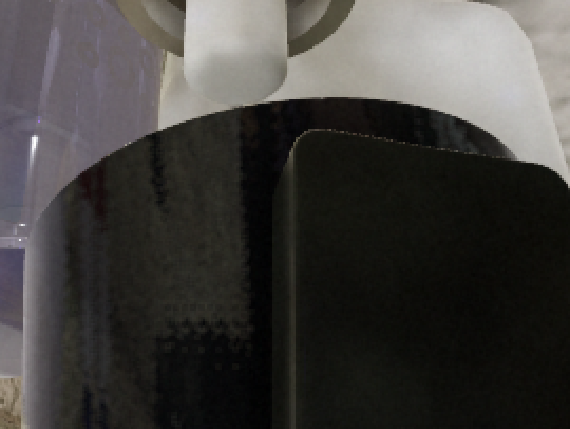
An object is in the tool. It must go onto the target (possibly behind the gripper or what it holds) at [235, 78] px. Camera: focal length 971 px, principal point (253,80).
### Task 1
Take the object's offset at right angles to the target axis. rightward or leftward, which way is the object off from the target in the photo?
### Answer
rightward
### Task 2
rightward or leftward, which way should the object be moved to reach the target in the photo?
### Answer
leftward
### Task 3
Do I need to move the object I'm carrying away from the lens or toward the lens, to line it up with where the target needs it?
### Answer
I need to move it toward the lens.
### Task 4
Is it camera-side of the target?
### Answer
No.
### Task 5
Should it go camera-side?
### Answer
Yes.
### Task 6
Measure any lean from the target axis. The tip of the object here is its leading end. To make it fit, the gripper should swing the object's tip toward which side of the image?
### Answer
Right
